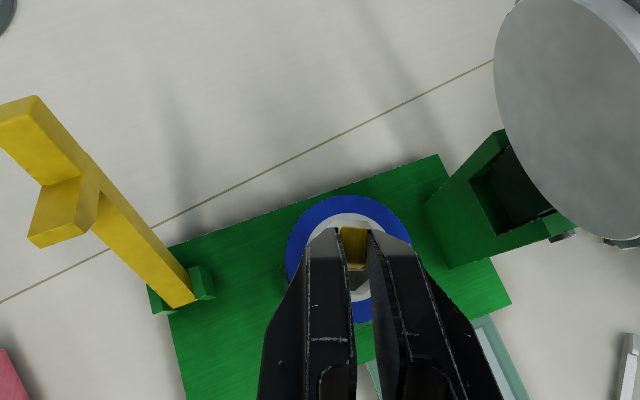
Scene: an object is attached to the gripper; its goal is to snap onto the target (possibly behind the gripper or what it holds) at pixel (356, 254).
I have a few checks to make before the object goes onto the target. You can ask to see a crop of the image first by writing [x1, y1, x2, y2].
[300, 210, 400, 310]
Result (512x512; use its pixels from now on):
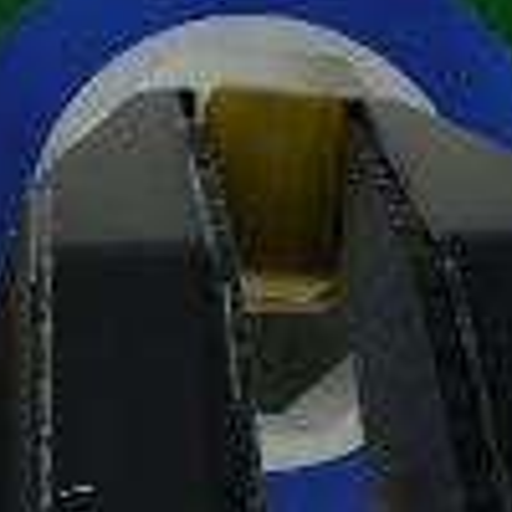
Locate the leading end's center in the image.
[262, 204]
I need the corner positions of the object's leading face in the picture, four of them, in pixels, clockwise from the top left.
[203, 106], [336, 119], [324, 304], [186, 290]
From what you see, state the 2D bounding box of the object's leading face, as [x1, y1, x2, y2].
[186, 106, 336, 304]
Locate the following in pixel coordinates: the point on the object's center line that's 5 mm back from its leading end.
[269, 189]
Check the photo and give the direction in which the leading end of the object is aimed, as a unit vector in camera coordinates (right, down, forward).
[0.01, 0.30, 0.95]
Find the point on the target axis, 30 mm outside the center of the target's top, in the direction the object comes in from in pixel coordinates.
[336, 156]
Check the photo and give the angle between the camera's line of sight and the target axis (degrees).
10 degrees
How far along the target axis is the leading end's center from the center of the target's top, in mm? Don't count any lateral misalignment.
Unclear when looking along the axis: about 18 to 34 mm. A side view would help.
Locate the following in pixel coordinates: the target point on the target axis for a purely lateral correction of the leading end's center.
[340, 150]
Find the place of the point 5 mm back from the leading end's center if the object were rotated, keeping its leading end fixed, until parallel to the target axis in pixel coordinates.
[269, 189]
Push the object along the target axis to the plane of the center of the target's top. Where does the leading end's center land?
[230, 271]
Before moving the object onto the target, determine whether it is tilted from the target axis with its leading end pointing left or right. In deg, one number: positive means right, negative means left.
0
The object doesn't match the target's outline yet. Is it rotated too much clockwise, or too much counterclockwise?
It's rotated too much clockwise.
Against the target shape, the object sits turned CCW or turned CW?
CW
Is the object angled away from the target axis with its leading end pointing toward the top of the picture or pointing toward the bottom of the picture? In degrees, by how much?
0 degrees
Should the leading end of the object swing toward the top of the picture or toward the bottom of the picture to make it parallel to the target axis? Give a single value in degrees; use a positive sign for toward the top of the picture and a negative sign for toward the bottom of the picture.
0
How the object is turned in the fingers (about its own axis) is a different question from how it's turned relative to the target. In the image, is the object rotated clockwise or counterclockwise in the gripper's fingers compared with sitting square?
clockwise
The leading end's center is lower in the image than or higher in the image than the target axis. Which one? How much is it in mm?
Lower, 3.2 mm
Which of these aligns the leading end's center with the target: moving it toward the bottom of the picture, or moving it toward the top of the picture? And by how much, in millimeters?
Up, 3.2 mm
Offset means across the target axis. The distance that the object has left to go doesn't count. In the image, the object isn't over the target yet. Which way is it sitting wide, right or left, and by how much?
Left, 4.7 mm
